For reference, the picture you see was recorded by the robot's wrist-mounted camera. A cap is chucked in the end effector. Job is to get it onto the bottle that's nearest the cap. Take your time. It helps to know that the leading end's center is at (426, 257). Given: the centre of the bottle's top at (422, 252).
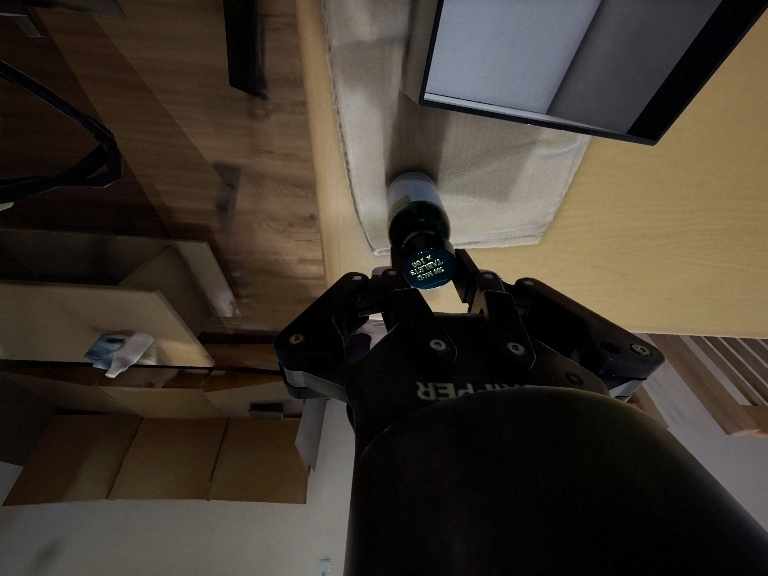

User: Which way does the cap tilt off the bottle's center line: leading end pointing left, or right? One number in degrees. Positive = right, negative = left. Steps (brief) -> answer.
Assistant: Leading end at (426, 257)
10 mm back along its center line: (427, 267)
If it were straight, that would be at (428, 266)
The difference has a component of 0.9 px left
At about 1.49 px/mm, that's 0.9 / 1.49 = 0.6 mm
Its rear end leans asin(0.6 / 10) = 3° that way, so its leading end points right
So: 3
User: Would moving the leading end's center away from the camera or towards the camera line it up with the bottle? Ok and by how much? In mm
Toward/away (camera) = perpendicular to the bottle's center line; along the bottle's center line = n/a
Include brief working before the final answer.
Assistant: Leading end at (426, 257), bottle at (422, 252)
Gap along the axis ≈ 2.8 mm
Pushed straight on, it lands at (425, 255)
Its miss has a component of 3.8 px away from the camera
Scale that way ≈ 1.14 px/mm
Offset = 3.8 / 1.14 = 3.3 mm
So: Towards, 3.3 mm
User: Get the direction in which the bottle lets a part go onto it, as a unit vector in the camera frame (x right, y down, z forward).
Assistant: [-0.01, -0.68, 0.73]
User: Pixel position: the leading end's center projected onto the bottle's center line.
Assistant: (423, 254)
